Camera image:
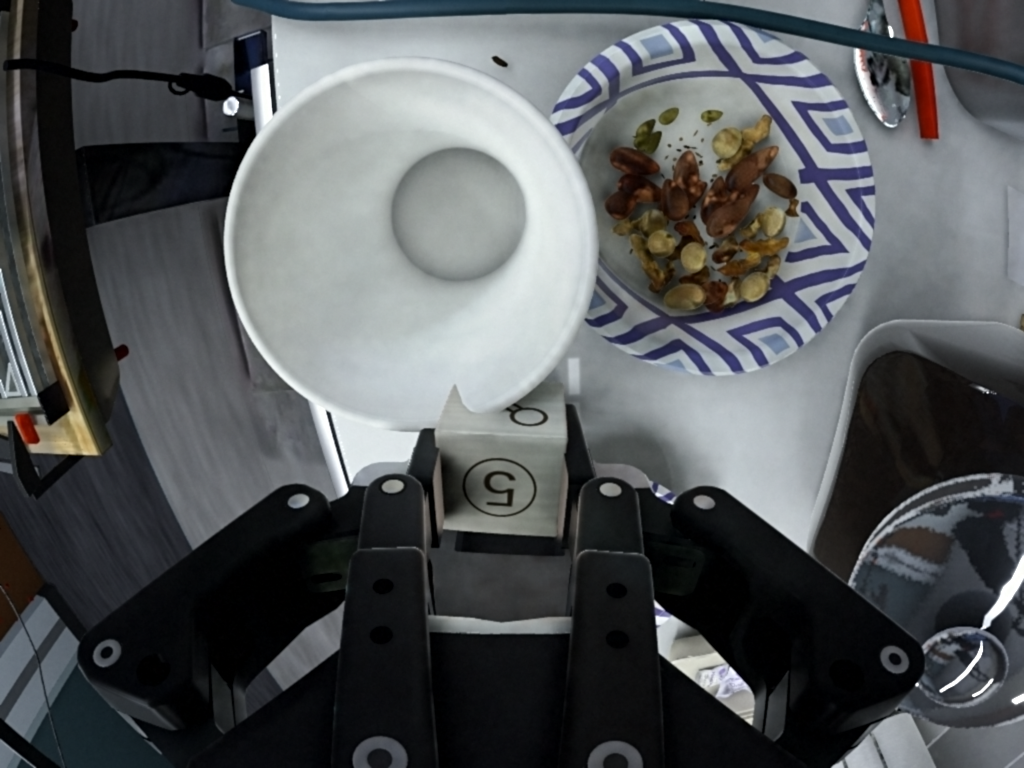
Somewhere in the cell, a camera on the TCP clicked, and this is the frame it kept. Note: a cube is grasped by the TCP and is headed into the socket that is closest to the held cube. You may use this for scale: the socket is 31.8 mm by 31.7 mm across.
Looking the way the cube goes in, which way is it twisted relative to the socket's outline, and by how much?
Clockwise, 2.8°
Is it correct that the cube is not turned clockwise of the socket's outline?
No
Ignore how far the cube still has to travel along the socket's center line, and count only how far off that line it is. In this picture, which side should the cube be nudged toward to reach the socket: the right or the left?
It should be nudged toward the right.
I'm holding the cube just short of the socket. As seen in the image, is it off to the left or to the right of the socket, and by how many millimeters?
To the left, 3 mm
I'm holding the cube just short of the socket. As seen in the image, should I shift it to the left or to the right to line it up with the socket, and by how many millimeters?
To the right, 3 mm
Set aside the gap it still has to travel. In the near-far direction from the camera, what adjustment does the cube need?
Move it farther from the camera.
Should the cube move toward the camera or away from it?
away
